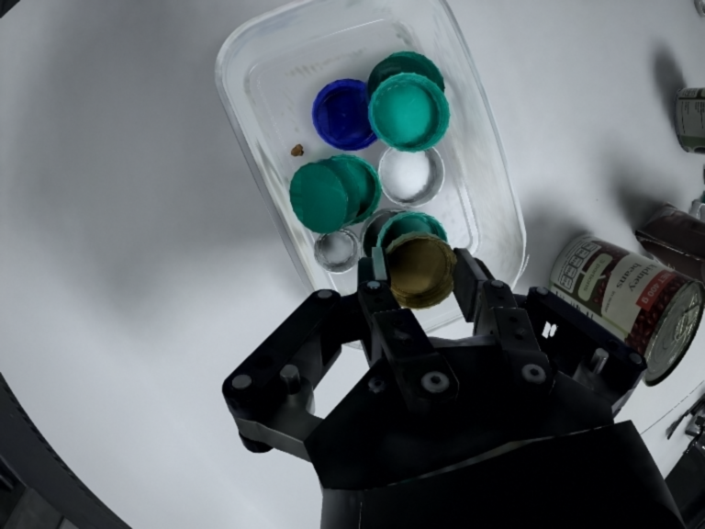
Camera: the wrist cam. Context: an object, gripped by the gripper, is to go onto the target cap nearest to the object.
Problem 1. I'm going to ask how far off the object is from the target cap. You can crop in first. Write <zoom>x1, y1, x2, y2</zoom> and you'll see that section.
<zoom>360, 200, 500, 340</zoom>
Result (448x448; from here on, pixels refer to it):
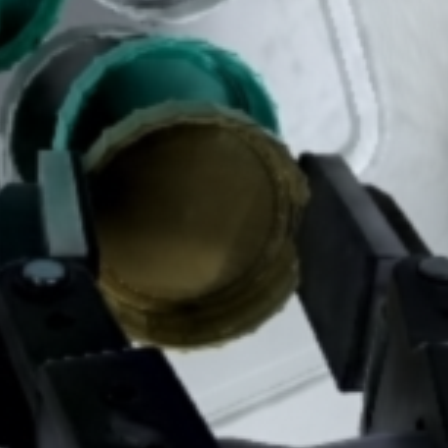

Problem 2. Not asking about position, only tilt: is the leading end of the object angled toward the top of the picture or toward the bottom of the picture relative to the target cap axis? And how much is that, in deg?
3 degrees up

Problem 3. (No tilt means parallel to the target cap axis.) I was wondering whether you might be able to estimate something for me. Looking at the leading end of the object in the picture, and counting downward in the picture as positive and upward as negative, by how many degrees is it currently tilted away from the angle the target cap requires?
-3°

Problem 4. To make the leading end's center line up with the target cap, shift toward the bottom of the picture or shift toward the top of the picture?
Up

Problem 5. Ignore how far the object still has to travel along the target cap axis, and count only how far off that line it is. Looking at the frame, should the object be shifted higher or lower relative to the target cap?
Higher

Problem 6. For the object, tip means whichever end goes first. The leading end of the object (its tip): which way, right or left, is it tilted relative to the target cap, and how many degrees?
Right, 7°

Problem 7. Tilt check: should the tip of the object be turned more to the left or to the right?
left

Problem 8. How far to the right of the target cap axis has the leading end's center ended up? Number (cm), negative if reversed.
-0.18

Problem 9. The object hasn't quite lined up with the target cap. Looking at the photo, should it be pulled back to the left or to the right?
It should be pulled back to the right.

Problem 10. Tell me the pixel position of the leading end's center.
[182, 212]

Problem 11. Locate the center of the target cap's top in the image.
[176, 157]

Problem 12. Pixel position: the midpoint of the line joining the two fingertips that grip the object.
[182, 211]

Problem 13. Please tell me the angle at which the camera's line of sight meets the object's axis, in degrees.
24

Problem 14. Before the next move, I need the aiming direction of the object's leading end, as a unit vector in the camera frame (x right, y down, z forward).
[0.03, -0.37, 0.93]

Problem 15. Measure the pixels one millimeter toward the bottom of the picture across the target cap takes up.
5.6

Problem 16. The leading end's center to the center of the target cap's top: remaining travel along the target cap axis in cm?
1.13 cm

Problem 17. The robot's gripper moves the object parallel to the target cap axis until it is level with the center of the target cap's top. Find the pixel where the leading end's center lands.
[164, 191]

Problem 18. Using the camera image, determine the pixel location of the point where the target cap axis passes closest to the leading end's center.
[195, 176]

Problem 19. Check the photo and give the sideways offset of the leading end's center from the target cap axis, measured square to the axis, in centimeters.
0.64

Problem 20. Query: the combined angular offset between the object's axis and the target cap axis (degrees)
8
